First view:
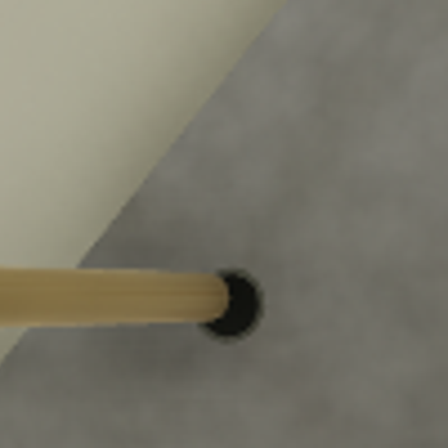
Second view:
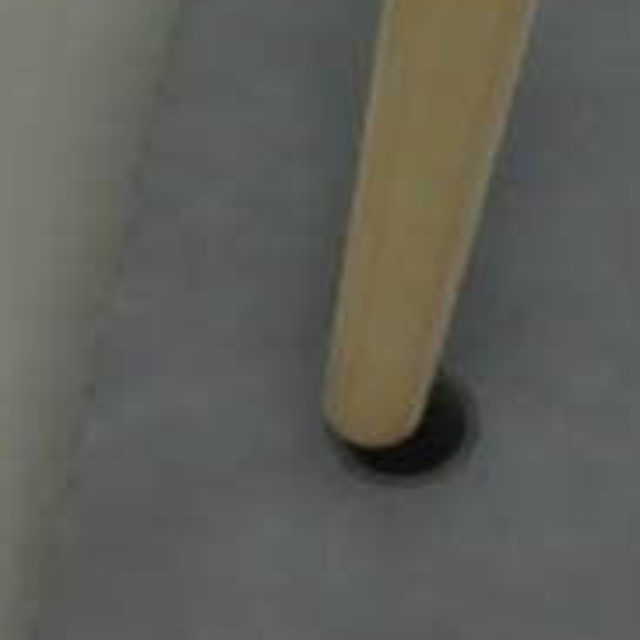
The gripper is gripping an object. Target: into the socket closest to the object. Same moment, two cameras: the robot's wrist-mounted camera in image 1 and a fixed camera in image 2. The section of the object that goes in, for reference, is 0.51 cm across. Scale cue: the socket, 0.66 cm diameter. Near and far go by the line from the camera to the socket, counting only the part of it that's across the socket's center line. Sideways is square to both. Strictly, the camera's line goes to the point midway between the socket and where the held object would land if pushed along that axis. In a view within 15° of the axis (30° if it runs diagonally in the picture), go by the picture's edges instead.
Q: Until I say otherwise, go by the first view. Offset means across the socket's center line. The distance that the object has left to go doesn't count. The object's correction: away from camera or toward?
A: Toward the camera.
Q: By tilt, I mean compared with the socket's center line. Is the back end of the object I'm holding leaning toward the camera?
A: Yes.
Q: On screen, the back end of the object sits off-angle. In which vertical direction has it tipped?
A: Down
